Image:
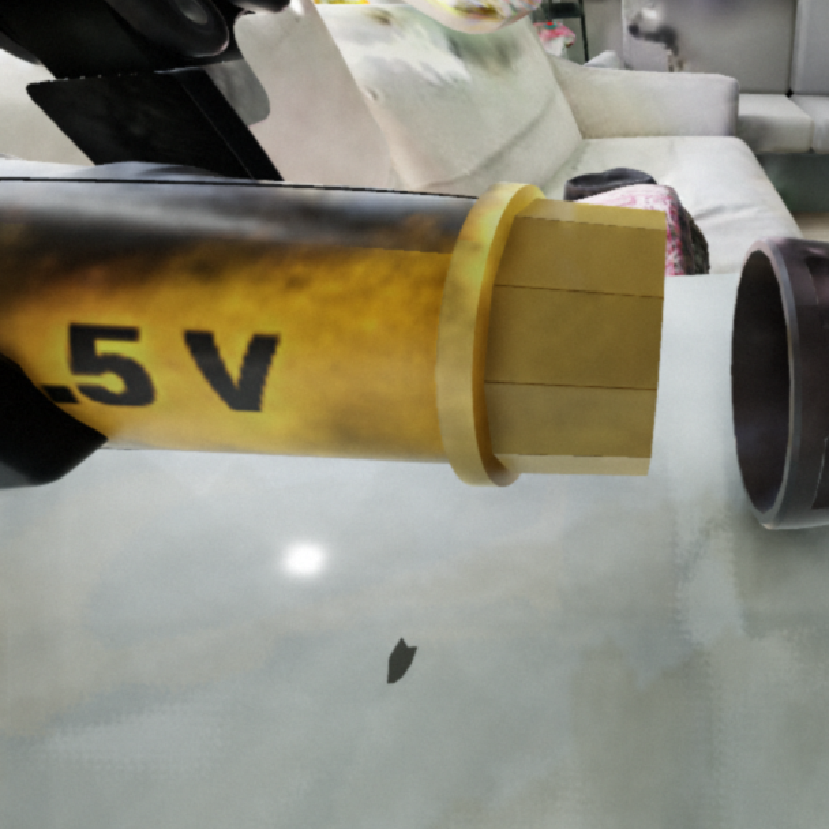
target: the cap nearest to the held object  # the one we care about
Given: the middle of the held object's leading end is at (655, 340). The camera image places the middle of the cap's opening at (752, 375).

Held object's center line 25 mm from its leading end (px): (512, 331)
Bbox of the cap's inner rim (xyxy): [731, 248, 790, 512]
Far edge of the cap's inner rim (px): (731, 371)
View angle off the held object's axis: 88°
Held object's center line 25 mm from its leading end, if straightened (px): (513, 339)
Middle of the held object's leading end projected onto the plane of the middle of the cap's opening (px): (754, 341)
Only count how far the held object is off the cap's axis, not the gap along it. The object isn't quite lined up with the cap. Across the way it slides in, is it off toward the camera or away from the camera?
toward
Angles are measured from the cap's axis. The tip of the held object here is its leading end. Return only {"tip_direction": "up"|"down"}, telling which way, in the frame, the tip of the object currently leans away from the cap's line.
{"tip_direction": "down"}
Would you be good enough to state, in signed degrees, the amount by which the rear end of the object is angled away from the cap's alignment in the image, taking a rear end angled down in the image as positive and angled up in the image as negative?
-3°
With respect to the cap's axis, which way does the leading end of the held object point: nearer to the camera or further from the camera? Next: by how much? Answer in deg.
Further, 3°
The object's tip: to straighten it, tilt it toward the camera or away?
Toward, by 3°.
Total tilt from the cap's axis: 4°
